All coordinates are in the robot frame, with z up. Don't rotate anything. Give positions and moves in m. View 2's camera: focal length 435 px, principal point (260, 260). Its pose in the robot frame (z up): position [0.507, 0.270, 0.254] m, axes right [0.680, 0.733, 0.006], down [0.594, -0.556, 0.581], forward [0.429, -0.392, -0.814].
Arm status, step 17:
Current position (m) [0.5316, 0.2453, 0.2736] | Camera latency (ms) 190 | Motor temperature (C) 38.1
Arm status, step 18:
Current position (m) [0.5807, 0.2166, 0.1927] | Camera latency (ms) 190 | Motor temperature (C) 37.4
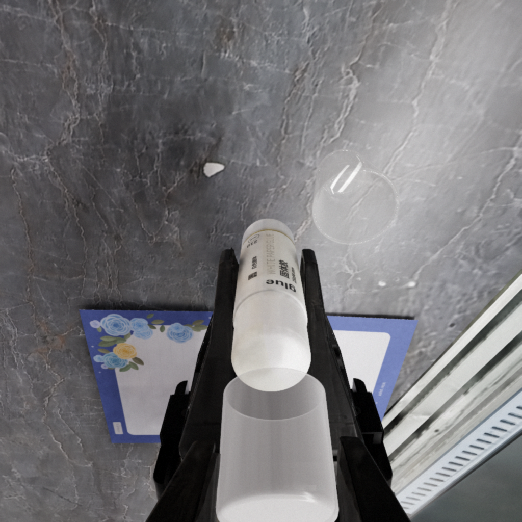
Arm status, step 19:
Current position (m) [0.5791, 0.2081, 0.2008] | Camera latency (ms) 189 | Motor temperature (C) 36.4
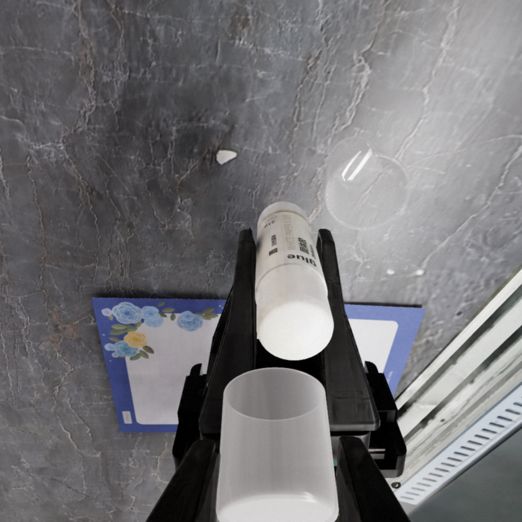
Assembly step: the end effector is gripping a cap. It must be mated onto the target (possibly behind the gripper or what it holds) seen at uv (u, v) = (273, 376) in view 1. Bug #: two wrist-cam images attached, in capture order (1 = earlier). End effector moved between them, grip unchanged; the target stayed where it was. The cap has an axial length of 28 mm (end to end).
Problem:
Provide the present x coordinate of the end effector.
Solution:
0.5791 m
